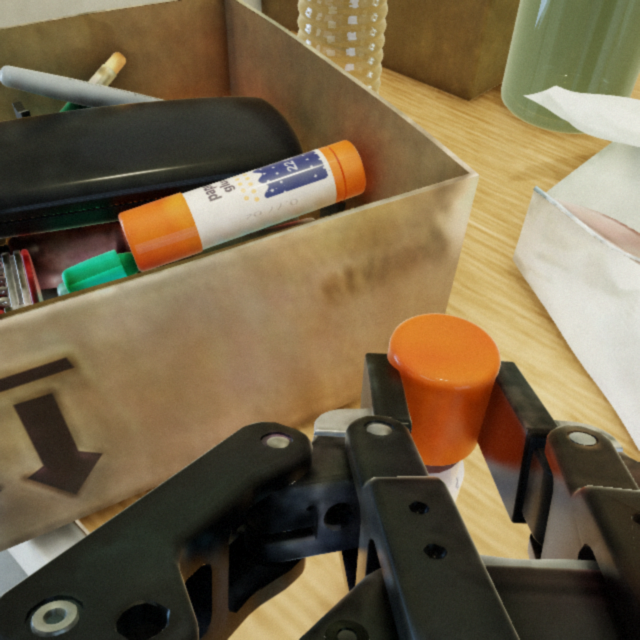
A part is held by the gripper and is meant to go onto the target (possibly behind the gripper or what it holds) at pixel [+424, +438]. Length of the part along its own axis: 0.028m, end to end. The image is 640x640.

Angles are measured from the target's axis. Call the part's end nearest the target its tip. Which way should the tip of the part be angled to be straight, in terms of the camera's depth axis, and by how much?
Away from the camera, 5°
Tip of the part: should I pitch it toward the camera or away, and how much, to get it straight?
Away, 5°
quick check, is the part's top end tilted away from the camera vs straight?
yes
